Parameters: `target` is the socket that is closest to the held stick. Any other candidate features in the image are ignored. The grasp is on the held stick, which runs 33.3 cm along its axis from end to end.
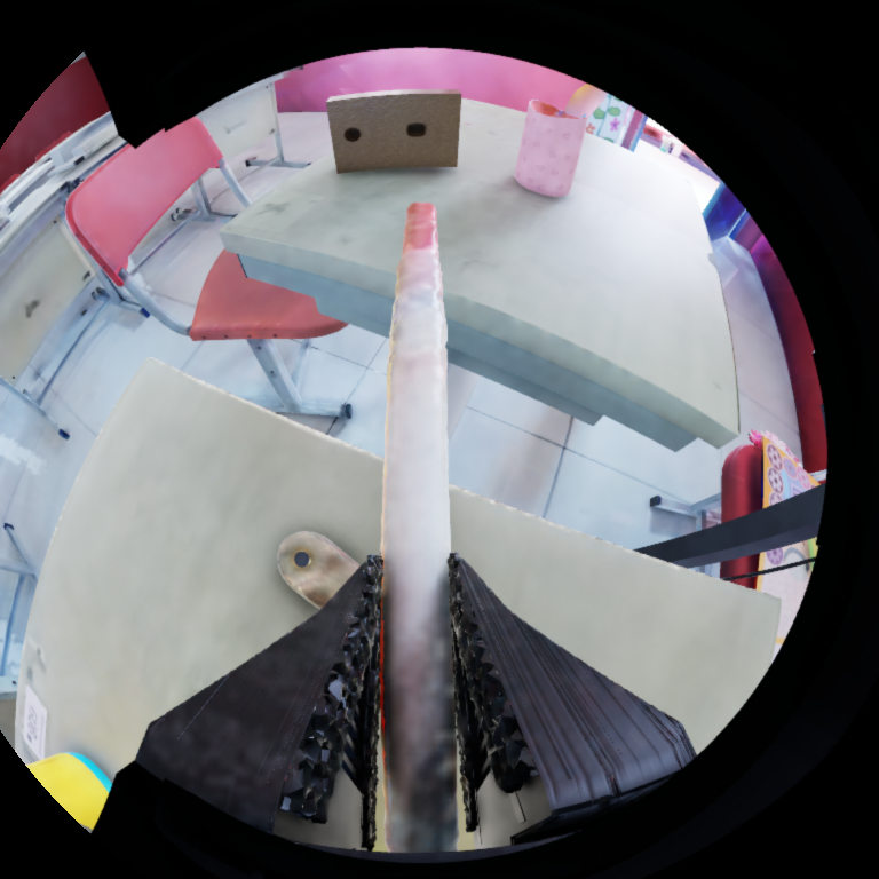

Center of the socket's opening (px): (416, 130)
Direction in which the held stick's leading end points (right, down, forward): [-0.02, -0.87, 0.50]
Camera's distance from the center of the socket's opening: 41.8 cm
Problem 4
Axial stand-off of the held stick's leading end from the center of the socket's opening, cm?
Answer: Hard to tell at this size: roughly 14.70 to 18.90 cm. A closer look would help.
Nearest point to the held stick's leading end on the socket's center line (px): (422, 212)
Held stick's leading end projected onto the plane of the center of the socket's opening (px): (416, 130)
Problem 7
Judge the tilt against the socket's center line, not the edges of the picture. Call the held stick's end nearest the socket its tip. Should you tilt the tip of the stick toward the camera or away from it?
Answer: toward
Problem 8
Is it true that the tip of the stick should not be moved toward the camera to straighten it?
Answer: No
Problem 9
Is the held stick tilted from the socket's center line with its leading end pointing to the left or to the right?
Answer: Right
